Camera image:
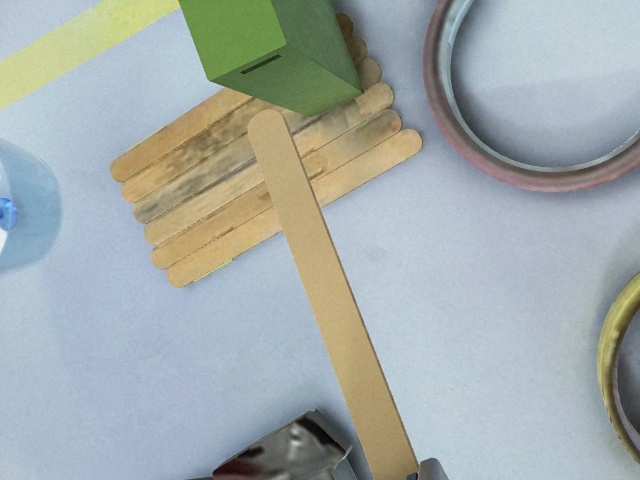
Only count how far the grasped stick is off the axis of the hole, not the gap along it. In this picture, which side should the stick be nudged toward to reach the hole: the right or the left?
It should be nudged toward the right.

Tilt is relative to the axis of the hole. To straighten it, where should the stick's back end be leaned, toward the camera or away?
It should be leaned away from the camera.

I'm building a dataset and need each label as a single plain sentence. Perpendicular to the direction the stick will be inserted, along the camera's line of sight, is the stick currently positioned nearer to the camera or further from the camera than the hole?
It is positioned nearer to the camera.
